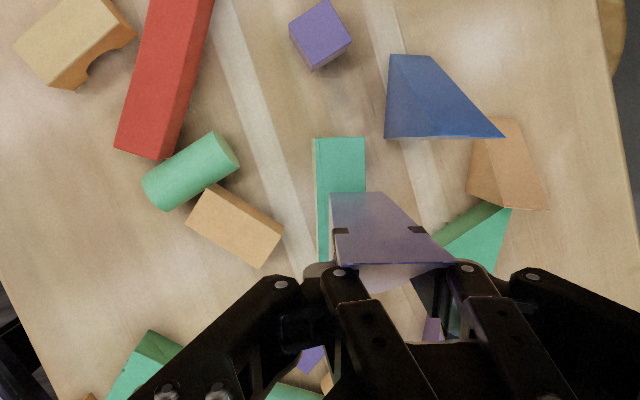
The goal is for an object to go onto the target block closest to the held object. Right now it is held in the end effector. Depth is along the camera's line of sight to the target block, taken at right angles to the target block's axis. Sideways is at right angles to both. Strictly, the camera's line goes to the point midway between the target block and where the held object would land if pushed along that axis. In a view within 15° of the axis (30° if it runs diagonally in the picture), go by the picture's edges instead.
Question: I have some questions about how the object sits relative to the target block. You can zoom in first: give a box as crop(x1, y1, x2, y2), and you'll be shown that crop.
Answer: crop(190, 10, 550, 370)
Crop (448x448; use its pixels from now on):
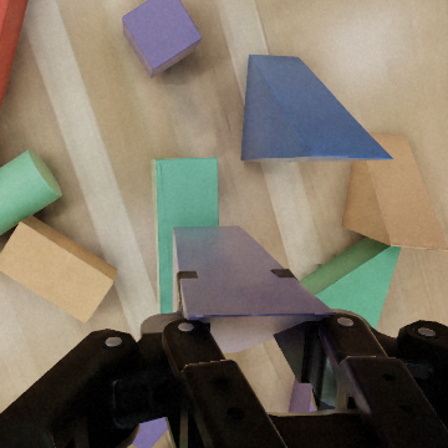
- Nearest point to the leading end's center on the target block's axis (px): (192, 292)
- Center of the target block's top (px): (189, 284)
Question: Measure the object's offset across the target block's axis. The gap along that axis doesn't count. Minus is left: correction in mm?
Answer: -7 mm
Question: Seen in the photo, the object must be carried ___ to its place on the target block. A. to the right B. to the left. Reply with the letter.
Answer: B
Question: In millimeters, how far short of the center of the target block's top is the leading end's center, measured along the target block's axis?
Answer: Can't tell exactly at this size: about 12 to 43 mm. A closer look would settle it.
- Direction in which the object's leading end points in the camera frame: [-0.04, -0.17, 0.98]
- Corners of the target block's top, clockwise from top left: (154, 158), (218, 156), (220, 398), (162, 401)
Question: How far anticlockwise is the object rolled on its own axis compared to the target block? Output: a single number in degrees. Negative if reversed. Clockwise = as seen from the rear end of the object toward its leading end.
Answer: -1
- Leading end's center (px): (205, 290)
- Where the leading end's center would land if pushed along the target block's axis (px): (201, 282)
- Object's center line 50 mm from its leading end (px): (218, 320)
